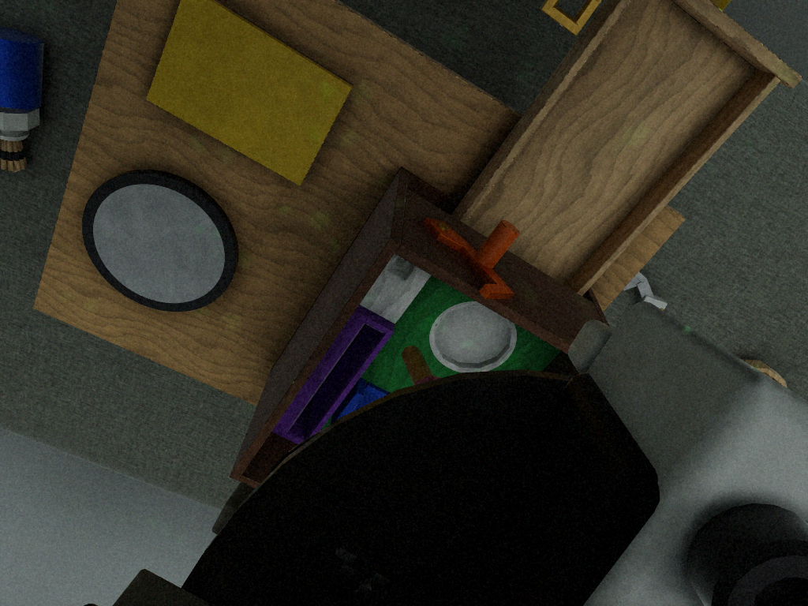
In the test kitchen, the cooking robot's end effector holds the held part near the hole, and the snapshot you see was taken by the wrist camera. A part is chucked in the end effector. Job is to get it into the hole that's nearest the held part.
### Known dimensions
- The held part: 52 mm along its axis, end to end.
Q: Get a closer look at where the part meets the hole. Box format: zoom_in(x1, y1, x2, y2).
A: zoom_in(270, 200, 500, 430)
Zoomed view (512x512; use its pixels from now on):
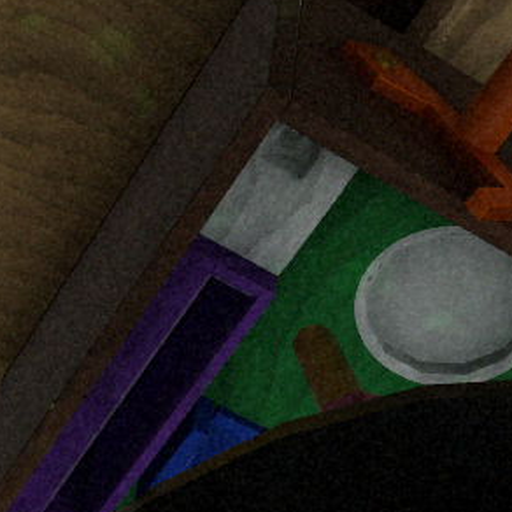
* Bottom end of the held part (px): (309, 335)
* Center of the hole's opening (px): (291, 153)
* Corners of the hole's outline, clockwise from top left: (283, 124), (322, 147), (298, 181), (260, 159)
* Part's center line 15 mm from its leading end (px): (331, 380)
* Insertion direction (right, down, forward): [0.04, -0.51, 0.86]
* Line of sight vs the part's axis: 27°
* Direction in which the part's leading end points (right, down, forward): [-0.19, -0.34, 0.92]
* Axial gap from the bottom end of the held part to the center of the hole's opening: 52.7 mm
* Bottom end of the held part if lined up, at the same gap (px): (274, 319)
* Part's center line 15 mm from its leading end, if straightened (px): (306, 398)
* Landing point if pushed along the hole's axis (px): (320, 167)
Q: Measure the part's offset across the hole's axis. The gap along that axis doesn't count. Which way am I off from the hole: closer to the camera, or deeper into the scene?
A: Deeper into the scene.
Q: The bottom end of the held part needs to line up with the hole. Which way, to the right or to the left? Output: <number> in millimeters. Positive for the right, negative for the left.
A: -5.4
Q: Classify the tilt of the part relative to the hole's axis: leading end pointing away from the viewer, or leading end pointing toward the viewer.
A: Away
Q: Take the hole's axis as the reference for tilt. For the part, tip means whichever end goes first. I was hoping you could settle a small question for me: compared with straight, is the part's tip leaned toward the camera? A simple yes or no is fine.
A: No
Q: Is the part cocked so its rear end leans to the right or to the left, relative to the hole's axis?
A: Right
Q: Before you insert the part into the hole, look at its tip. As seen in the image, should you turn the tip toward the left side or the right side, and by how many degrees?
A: The right side, 12 degrees
